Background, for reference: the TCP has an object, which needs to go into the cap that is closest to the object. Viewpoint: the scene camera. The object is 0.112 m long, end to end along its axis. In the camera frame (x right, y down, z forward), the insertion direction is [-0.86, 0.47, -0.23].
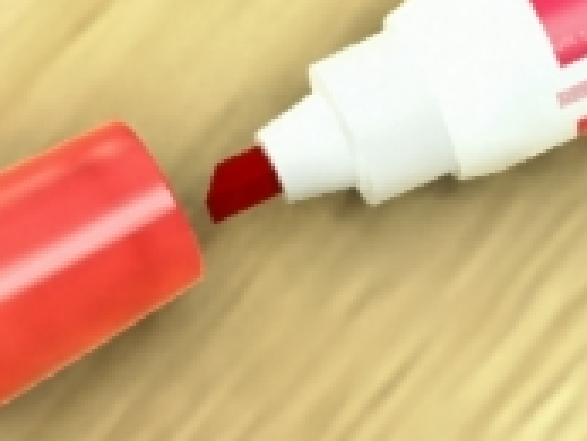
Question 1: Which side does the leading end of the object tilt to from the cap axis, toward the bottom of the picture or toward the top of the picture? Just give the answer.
Up
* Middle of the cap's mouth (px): [159, 199]
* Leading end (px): [204, 205]
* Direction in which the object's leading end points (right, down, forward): [-0.90, 0.41, -0.17]
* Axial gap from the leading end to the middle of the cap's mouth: 3.4 mm
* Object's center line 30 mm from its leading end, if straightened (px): [513, 36]
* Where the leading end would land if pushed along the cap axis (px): [169, 224]
